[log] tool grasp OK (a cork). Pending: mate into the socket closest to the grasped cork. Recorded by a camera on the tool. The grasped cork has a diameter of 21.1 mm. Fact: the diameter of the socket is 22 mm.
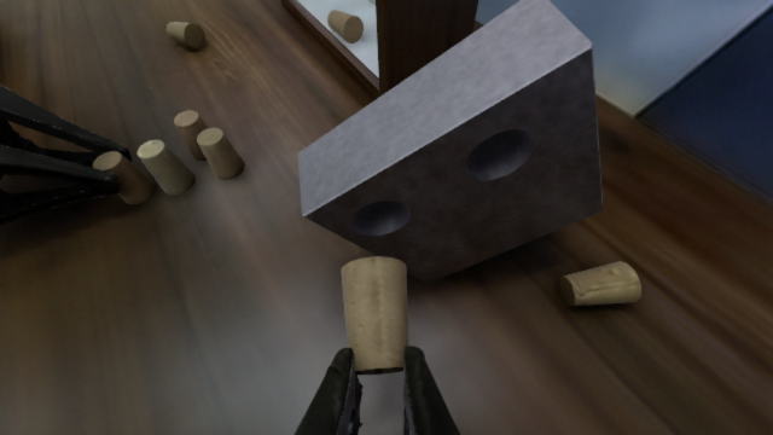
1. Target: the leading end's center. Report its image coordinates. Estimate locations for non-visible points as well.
[373, 269]
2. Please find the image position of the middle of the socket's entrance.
[380, 219]
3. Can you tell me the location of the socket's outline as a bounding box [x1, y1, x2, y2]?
[350, 201, 410, 236]
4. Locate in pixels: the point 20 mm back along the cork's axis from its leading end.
[377, 333]
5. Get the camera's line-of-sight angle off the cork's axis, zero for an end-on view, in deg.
69
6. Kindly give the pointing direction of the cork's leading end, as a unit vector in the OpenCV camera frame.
[-0.08, -0.86, 0.50]
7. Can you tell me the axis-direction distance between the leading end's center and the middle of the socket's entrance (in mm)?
19.4
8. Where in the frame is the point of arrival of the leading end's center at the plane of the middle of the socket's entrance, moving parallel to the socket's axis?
[364, 220]
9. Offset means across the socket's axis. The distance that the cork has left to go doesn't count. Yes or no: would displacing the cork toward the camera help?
No
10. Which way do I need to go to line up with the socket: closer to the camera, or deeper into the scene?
Deeper into the scene.
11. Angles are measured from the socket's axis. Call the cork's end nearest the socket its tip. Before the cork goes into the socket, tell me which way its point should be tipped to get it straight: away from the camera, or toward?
Away
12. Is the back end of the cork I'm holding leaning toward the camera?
No.
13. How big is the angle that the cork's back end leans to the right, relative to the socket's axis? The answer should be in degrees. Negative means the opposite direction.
-7
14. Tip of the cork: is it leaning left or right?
Right.
